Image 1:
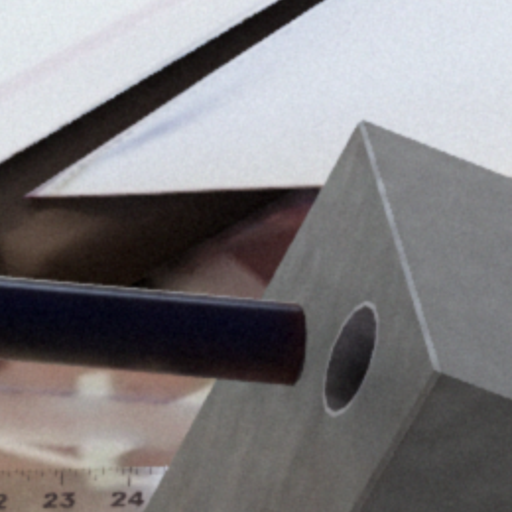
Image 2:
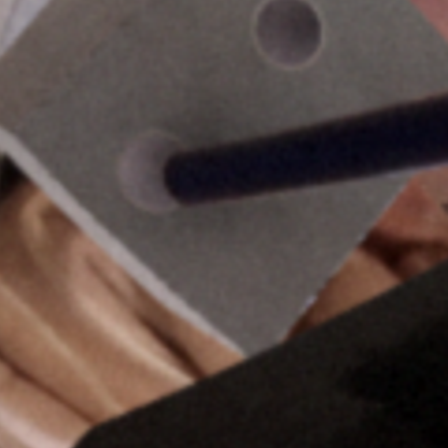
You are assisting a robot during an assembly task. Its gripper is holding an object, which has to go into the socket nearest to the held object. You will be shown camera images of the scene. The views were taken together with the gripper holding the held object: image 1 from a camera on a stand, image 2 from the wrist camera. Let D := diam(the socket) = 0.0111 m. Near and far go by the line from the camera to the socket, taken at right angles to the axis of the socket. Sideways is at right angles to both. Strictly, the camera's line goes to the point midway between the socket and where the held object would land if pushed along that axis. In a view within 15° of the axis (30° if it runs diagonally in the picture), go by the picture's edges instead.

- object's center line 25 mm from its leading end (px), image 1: [55, 322]
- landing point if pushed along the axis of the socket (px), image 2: [176, 174]
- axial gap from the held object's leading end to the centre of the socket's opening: 4 mm
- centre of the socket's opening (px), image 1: [350, 358]

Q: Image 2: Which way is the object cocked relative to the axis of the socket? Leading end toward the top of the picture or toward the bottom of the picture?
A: down
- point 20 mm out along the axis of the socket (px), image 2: [206, 192]
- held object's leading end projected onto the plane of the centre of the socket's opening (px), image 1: [339, 359]
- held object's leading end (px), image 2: [186, 179]
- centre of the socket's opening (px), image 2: [156, 172]
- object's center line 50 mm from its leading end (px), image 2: [420, 134]

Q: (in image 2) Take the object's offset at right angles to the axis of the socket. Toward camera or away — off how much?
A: 3 mm away from the camera.

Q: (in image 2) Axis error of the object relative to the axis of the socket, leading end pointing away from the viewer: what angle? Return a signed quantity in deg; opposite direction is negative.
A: -7

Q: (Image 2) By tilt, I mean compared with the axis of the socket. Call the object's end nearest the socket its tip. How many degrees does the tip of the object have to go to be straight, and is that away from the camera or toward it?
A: 7°, away from the camera
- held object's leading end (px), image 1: [299, 344]
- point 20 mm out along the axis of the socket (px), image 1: [169, 289]
